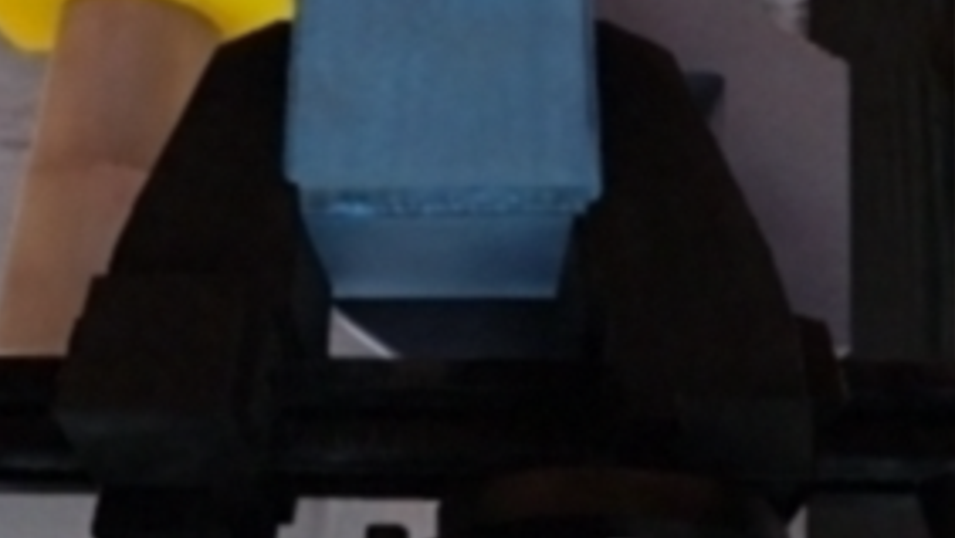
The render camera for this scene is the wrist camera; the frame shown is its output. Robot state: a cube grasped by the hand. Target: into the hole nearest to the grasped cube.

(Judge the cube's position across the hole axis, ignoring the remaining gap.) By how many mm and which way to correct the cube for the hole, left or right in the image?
17.1 mm right
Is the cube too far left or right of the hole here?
left
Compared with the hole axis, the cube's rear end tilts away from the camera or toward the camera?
Away
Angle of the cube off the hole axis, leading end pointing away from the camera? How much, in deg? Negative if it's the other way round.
-4
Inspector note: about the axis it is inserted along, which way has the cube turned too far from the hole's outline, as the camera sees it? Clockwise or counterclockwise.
counterclockwise
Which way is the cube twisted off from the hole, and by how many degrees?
Counterclockwise, 6°
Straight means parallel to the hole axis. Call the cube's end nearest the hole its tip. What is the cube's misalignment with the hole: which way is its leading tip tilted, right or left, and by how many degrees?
Left, 5 degrees
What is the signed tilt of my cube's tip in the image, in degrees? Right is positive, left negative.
-5°
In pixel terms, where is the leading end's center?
(449, 190)
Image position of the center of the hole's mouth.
(584, 183)
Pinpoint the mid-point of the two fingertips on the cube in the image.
(446, 95)
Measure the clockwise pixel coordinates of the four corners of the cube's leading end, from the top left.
(333, 90), (567, 86), (576, 300), (323, 301)
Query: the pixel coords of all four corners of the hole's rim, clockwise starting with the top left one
(466, 63), (725, 73), (718, 318), (441, 296)
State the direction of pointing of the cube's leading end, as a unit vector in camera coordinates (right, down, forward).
[0.08, 0.37, 0.93]
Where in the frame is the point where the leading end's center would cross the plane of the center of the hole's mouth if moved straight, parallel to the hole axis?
(455, 209)
